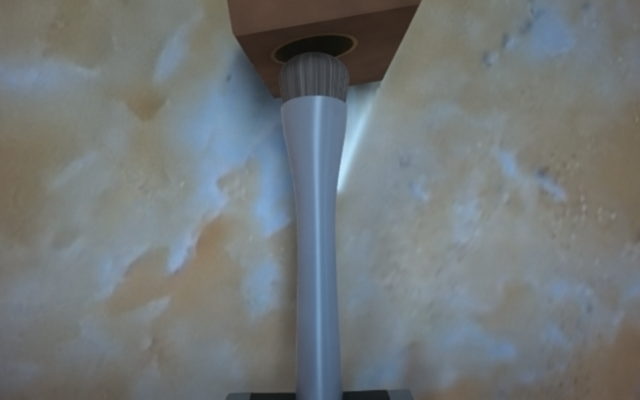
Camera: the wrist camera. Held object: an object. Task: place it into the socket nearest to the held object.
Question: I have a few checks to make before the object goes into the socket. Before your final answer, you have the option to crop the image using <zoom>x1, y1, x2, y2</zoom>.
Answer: <zoom>140, 0, 440, 300</zoom>
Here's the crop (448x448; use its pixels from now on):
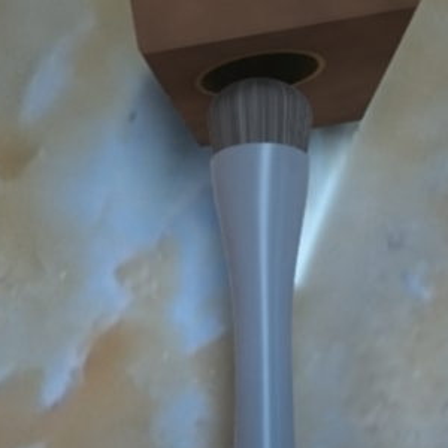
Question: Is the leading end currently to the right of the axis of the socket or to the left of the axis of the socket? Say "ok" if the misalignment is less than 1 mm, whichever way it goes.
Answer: ok
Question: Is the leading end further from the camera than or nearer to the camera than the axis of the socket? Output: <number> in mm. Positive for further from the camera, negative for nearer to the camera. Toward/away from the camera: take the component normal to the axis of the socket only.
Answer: 2.4
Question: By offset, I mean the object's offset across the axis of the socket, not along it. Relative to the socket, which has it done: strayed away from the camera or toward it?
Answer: away
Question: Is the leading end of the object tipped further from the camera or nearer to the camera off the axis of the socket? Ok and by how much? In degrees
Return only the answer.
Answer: 11.3 deg further
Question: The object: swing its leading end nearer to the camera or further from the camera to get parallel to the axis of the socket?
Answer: Nearer
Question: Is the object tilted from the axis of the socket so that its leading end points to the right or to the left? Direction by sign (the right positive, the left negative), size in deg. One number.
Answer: 7.5
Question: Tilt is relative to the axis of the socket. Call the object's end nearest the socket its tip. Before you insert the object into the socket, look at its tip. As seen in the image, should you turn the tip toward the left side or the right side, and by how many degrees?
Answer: The left side, 7.5 degrees
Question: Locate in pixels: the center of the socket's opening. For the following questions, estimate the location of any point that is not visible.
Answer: (259, 75)
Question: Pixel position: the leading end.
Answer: (259, 85)
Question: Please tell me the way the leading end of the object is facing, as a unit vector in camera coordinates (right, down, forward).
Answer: [-0.02, -0.99, 0.16]
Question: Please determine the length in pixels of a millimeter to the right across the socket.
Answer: 6.3
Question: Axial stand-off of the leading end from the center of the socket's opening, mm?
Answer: 0.7 mm
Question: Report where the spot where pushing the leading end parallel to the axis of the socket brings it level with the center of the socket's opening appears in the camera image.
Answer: (258, 81)
